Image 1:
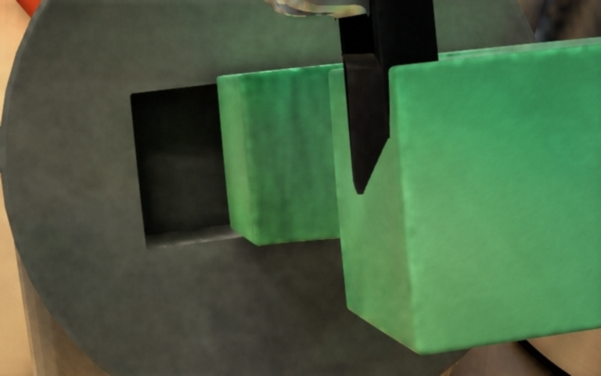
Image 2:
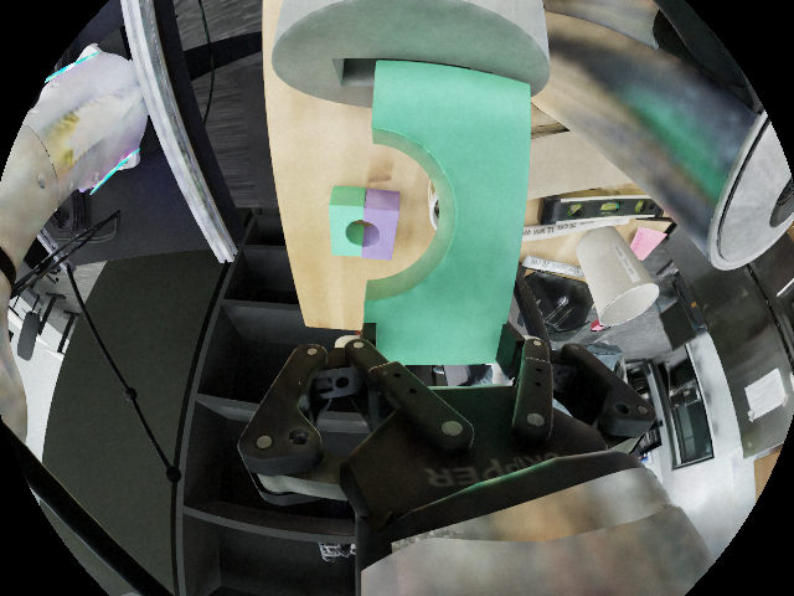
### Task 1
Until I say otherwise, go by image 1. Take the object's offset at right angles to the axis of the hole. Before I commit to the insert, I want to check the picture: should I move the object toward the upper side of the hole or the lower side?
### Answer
Move it toward the lower side in the picture.
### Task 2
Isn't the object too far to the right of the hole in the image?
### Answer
Yes
